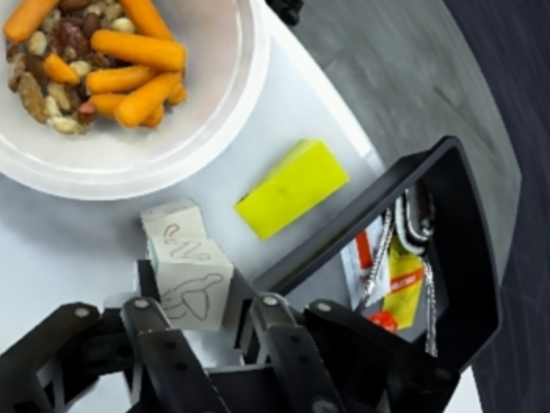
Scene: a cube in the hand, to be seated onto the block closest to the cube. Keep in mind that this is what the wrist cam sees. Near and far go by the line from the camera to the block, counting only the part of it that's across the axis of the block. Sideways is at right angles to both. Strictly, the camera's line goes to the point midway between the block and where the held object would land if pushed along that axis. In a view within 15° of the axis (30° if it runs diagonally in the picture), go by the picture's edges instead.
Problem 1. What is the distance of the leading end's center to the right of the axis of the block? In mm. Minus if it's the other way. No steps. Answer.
-6.6
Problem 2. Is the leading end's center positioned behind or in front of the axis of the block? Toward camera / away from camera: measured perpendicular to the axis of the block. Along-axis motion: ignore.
Behind
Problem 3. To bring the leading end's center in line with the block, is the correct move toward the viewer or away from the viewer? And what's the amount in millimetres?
Toward, 3.2 mm
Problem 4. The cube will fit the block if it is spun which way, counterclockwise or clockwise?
counterclockwise
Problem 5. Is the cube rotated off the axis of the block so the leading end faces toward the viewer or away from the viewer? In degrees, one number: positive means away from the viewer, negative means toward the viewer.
-5
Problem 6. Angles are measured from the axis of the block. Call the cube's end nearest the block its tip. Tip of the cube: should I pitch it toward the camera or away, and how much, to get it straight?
Away, 5°
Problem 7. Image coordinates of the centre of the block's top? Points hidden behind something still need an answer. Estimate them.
(178, 241)
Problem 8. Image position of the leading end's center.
(177, 268)
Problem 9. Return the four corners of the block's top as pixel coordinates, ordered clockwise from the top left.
(141, 222), (199, 204), (213, 258), (157, 276)
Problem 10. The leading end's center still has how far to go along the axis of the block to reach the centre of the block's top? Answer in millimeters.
Can't tell exactly from this far: about 8 to 29 mm. A closer look would help.
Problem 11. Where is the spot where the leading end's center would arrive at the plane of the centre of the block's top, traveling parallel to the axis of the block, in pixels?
(170, 252)
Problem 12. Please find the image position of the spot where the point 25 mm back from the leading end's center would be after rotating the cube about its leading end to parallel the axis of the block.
(187, 288)
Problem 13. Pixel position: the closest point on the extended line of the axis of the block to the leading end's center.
(187, 255)
